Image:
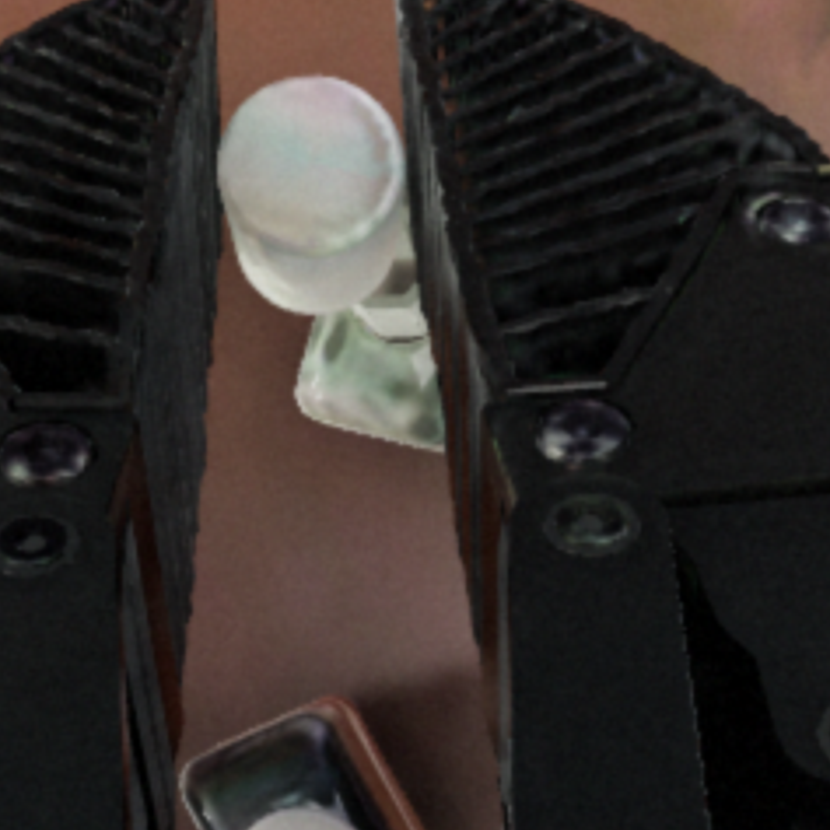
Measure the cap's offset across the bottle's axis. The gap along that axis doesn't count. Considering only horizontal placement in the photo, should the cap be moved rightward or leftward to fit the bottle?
It should be moved rightward.

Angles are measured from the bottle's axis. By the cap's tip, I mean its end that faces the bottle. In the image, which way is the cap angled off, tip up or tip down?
Tip down

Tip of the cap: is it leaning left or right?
Left.
